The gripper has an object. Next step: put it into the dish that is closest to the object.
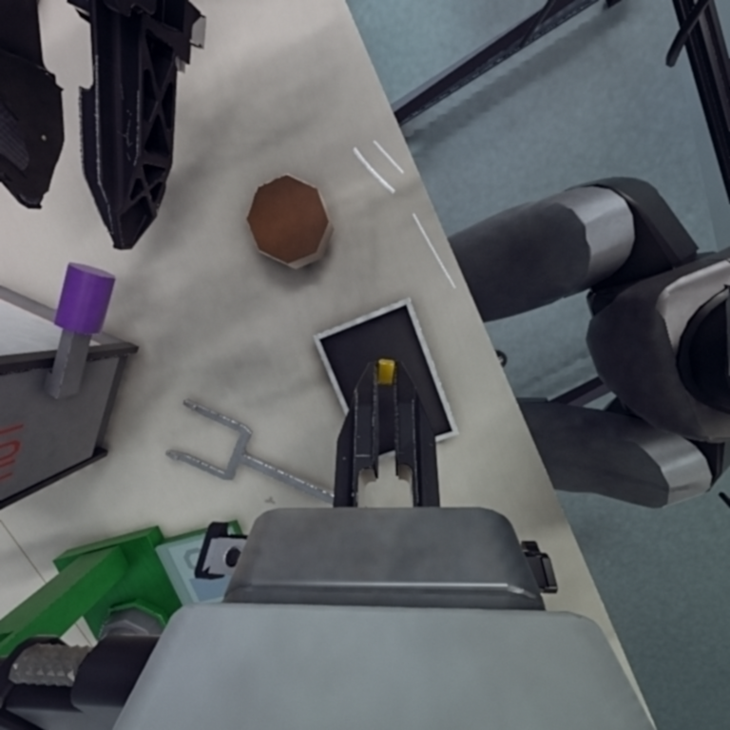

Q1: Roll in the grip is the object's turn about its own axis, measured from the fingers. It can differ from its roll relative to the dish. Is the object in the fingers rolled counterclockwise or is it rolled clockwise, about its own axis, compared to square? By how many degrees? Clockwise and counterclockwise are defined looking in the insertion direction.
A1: 9 deg clockwise

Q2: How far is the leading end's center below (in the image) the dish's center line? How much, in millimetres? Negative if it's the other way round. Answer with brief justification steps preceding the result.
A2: Leading end at (385, 370), dish at (386, 385)
Gap along the axis ≈ 32.1 mm
Pushed straight in, it lands at (385, 360)
Its miss has a component of 25.3 px toward the top of the picture
Scale that way ≈ 1.56 px/mm
Offset = 25.3 / 1.56 = 16.2 mm
So: -16.2

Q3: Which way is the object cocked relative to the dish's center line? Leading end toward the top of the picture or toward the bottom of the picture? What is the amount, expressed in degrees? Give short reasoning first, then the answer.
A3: Leading end at (385, 370)
10 mm back along its center line: (385, 374)
If it were straight, that would be at (386, 374)
The difference has a component of 0.4 px toward the bottom of the picture
At about 2.04 px/mm, that's 0.4 / 2.04 = 0.2 mm
Its rear end leans asin(0.2 / 10) = 1° that way, so its leading end points toward the top of the picture
So: 1 deg up
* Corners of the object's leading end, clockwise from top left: (379, 358), (395, 360), (392, 381), (377, 379)
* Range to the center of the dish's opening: 18.5 cm
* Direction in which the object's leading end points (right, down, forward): [0.08, -0.19, 0.98]
